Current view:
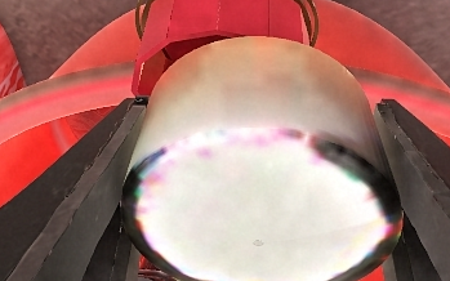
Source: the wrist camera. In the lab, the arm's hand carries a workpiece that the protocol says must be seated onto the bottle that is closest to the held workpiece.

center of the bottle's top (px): (221, 94)
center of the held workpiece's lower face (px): (257, 122)
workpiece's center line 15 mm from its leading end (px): (257, 187)
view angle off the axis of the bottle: 54°
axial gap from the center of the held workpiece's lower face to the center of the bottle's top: 6.4 mm
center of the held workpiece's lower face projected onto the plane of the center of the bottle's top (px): (257, 96)
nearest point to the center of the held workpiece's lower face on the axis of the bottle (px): (219, 120)
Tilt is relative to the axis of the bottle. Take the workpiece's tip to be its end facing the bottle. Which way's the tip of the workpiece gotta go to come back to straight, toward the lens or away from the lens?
Toward
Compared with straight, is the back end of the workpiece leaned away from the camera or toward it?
Toward the camera
